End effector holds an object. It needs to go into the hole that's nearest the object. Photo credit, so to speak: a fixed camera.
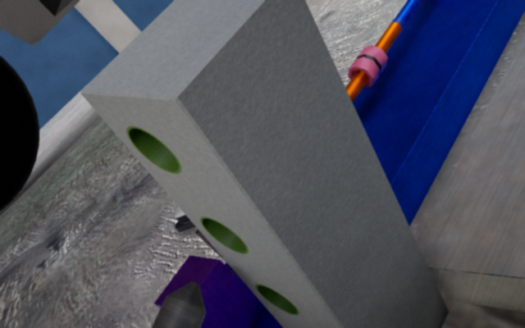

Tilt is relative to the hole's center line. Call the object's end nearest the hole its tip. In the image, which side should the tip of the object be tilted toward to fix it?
Right
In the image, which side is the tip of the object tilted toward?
Left
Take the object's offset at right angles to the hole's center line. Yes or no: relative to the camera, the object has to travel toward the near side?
Yes
